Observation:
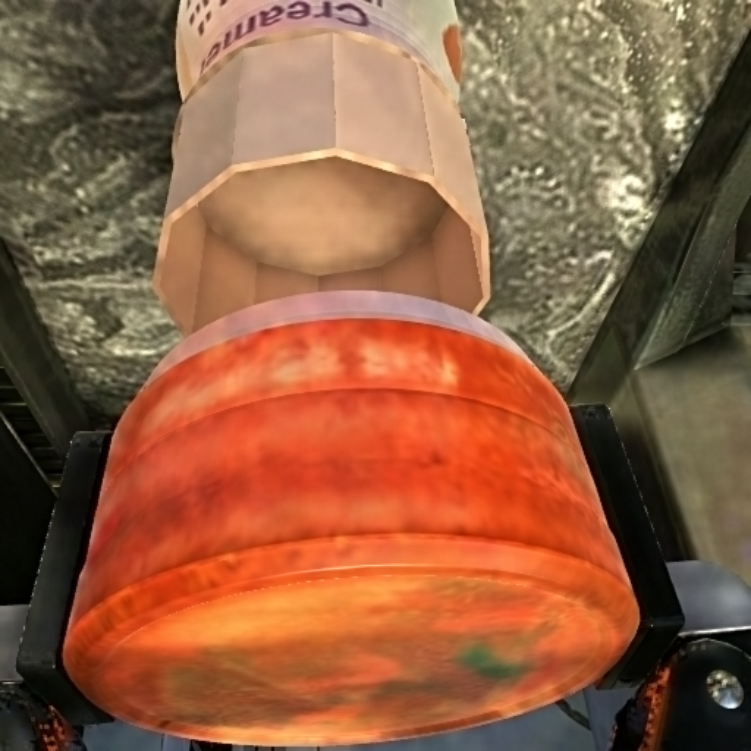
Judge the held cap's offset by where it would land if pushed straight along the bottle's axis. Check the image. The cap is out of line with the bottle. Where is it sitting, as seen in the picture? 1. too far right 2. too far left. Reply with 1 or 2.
1
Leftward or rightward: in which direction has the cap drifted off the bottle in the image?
Rightward
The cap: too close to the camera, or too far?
Too close
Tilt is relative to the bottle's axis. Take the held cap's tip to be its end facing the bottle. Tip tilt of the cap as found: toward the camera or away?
As found, the tip is tilted 4° away from the camera.
